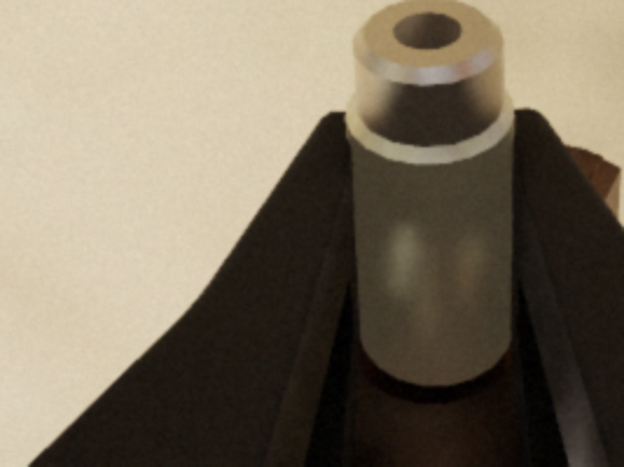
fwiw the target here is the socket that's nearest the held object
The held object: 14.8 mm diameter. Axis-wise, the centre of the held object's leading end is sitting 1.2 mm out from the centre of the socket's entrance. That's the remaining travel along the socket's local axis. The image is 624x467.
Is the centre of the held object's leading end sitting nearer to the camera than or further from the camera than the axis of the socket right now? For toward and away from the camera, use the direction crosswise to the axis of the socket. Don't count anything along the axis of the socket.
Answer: nearer

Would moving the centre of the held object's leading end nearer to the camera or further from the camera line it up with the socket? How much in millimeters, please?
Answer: 2 mm further

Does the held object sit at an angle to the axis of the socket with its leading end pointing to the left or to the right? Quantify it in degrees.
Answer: 0.8 degrees right

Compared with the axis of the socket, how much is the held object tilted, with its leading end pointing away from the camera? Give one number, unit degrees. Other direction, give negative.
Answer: -0.1
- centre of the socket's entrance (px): (432, 329)
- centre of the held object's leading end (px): (436, 336)
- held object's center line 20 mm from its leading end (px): (431, 165)
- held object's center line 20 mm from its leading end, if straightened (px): (434, 165)
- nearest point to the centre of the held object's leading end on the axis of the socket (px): (432, 320)
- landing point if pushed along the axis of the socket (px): (436, 346)
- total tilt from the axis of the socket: 0.8 degrees
